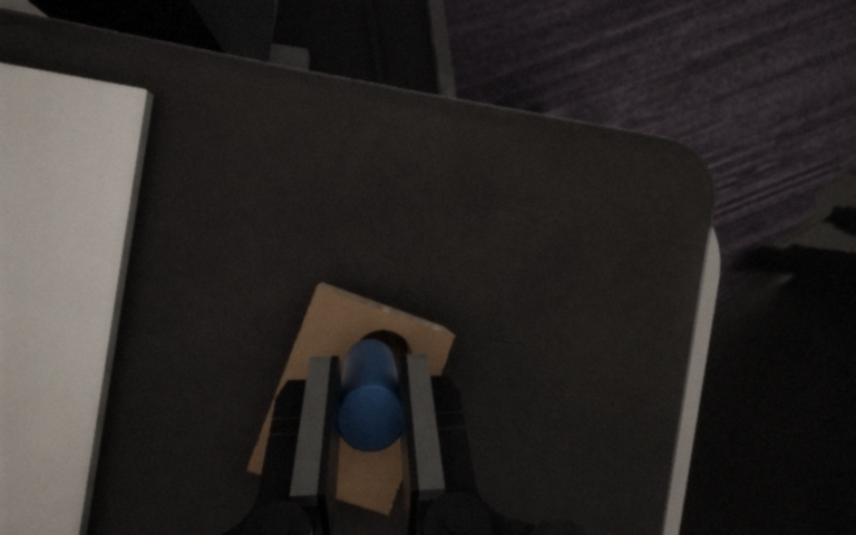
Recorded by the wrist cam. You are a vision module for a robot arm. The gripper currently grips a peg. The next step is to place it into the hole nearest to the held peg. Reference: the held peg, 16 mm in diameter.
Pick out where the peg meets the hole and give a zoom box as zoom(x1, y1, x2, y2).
zoom(280, 270, 450, 440)
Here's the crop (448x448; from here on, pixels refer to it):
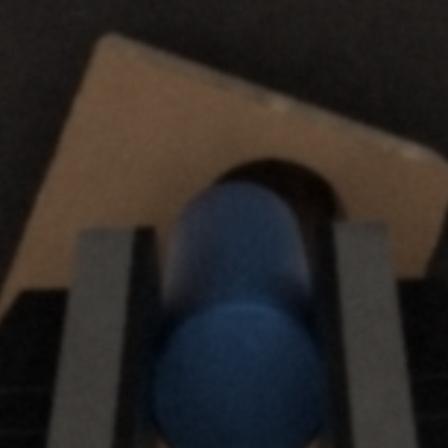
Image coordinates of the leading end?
(235, 244)
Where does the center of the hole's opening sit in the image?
(269, 238)
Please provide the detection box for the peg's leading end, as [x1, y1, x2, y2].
[170, 180, 300, 307]
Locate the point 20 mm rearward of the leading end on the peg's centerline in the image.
(237, 293)
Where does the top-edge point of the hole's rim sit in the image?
(269, 158)
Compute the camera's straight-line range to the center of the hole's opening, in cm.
17.8 cm
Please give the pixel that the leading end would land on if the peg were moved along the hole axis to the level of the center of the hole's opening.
(235, 240)
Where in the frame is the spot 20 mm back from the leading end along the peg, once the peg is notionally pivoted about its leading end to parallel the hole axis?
(238, 280)
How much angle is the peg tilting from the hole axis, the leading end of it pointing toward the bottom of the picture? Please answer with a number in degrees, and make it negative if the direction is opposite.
-4.0
